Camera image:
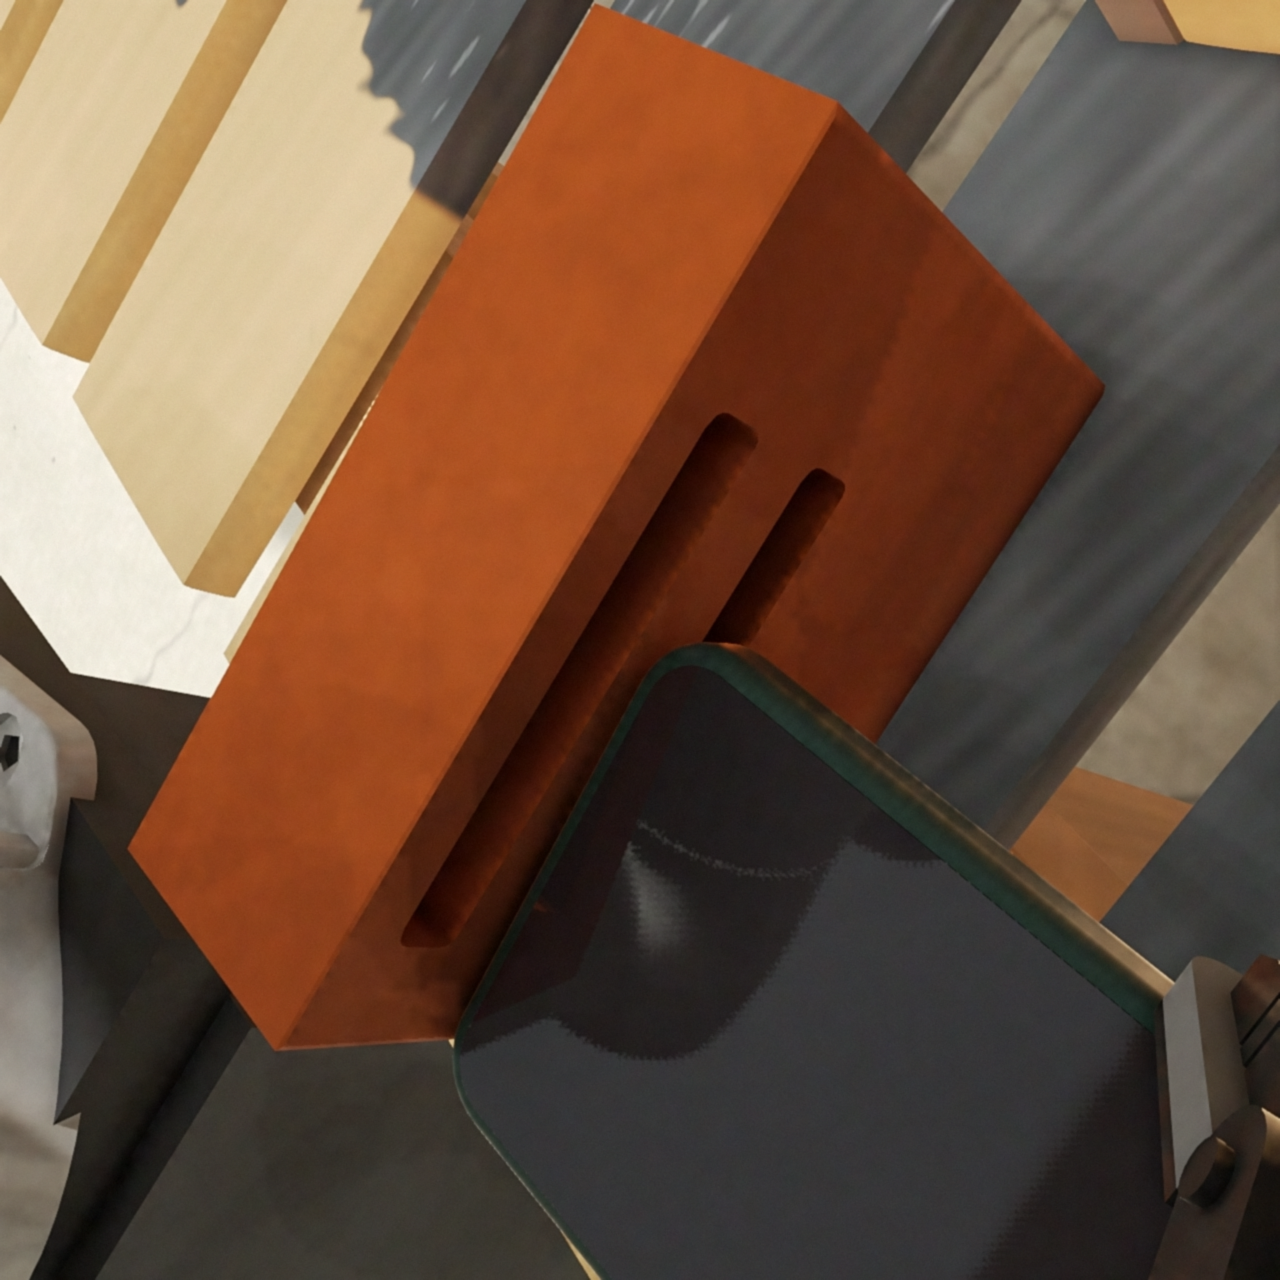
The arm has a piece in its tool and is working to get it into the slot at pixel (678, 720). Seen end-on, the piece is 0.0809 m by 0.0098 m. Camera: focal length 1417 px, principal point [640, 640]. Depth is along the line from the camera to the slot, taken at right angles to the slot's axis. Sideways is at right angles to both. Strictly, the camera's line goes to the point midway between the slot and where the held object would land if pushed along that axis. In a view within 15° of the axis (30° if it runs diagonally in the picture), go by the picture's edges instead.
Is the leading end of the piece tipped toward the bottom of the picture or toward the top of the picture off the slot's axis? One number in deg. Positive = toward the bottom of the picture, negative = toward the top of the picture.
-1
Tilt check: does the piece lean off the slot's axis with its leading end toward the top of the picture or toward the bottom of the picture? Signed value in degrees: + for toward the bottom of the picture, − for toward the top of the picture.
-1
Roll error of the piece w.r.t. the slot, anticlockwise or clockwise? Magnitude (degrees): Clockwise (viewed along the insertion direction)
9° anticlockwise
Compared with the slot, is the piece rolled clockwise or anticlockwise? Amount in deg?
9° anticlockwise
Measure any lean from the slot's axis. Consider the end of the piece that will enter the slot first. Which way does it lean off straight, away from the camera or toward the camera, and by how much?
Toward the camera, 3°
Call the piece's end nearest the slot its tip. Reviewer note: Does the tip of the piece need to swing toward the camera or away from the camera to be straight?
The tip needs to swing 3° away from the camera.
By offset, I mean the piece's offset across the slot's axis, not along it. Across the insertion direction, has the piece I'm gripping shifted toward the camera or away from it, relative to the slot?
It has shifted toward the camera.
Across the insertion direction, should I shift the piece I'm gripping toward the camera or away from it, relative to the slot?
I should shift it away from the camera.
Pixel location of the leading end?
[564, 851]
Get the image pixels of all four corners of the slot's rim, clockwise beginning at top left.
[812, 463], [849, 485], [559, 949], [511, 948]
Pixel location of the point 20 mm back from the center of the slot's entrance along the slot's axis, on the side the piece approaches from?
[774, 799]
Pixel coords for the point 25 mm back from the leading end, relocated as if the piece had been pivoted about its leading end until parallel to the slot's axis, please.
[680, 965]
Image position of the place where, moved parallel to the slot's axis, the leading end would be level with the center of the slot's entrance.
[556, 844]
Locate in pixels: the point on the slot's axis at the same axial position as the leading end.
[686, 726]
